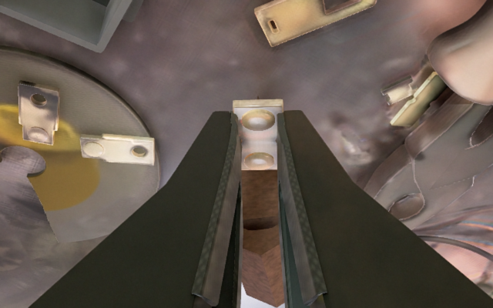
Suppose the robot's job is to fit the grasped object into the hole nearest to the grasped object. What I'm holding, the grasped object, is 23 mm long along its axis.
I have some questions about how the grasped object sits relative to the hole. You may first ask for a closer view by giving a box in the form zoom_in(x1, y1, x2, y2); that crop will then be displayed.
zoom_in(140, 60, 380, 300)
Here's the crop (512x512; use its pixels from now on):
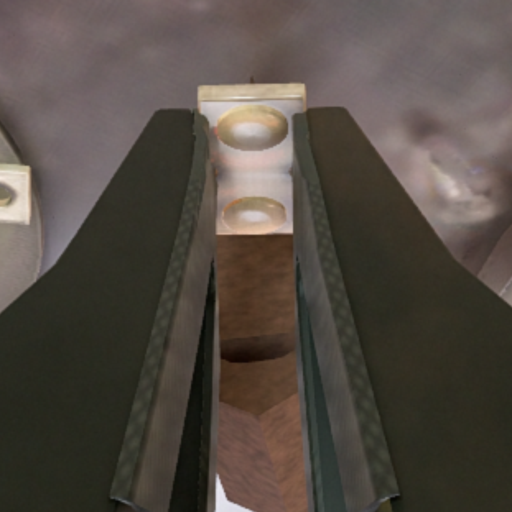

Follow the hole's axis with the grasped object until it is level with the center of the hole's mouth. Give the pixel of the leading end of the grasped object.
(290, 370)

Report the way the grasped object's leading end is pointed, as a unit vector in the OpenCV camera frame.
[0.03, 0.55, 0.84]

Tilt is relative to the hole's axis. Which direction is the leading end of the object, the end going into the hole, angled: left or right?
left

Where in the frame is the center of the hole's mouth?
(257, 348)

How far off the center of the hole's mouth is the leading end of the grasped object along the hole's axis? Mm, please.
24.9 mm

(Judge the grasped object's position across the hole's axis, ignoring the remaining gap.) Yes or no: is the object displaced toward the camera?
Yes

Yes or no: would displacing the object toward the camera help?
No

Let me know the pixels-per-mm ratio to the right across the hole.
8.1

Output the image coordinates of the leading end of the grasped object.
(255, 232)

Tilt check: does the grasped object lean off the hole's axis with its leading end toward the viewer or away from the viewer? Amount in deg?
13.0° away

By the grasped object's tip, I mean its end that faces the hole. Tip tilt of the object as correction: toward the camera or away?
As correction, the tip should be tilted 13.0° toward the camera.

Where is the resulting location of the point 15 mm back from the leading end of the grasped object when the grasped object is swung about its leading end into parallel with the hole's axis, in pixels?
(228, 128)
